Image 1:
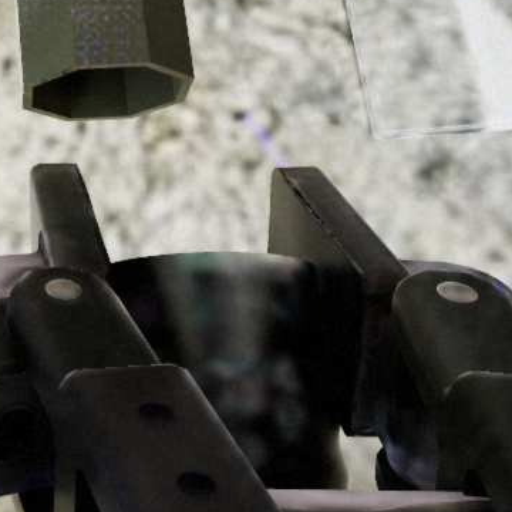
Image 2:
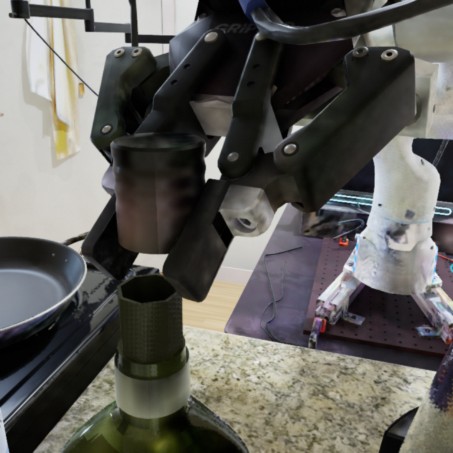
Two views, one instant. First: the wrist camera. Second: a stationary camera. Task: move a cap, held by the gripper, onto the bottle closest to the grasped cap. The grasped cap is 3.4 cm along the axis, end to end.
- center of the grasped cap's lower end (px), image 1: (197, 275)
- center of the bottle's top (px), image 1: (105, 93)
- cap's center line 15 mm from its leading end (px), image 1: (210, 390)
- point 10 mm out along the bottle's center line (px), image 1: (112, 160)
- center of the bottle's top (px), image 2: (149, 288)
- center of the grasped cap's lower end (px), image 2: (163, 236)
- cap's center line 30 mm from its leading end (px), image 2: (158, 152)
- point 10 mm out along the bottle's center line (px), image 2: (148, 265)
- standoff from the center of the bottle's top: 25 mm
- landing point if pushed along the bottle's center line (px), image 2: (164, 300)
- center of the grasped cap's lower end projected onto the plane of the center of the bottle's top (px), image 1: (174, 100)
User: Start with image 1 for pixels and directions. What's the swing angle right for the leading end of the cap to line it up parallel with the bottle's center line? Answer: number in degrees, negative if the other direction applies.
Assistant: -1.3
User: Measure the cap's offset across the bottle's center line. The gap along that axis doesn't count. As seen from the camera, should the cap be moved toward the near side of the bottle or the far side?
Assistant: near
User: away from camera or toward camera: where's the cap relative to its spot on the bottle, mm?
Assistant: away from camera, 6 mm
